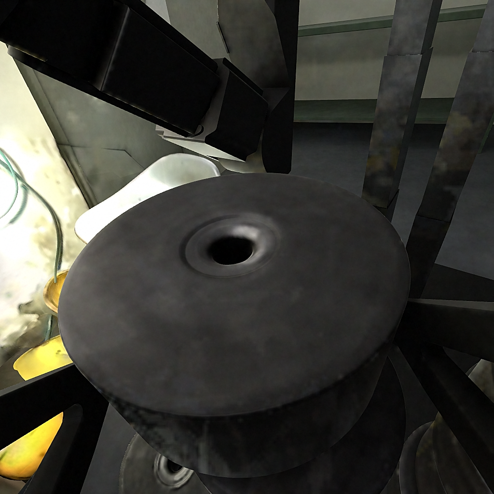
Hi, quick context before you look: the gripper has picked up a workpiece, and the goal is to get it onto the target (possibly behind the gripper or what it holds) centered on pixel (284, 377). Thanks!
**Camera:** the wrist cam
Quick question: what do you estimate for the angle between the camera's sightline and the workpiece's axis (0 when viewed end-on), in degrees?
37 degrees
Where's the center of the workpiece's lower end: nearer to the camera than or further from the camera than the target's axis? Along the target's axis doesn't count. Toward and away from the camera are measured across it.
further
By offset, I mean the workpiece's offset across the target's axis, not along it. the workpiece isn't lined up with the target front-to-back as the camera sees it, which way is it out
back, away from the camera
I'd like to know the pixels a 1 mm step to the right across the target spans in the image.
2.3
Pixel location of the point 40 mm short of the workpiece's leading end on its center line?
[230, 242]
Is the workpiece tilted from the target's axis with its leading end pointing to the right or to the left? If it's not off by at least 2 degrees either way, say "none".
none
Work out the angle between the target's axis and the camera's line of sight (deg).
27 degrees
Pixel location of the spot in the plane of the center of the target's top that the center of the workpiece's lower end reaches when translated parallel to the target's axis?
[252, 365]
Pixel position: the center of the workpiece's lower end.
[245, 322]
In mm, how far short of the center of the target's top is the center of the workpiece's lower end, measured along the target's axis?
32.7 mm
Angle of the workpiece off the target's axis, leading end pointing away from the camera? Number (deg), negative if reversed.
0
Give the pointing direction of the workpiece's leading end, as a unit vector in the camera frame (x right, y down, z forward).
[0.11, 0.77, 0.62]
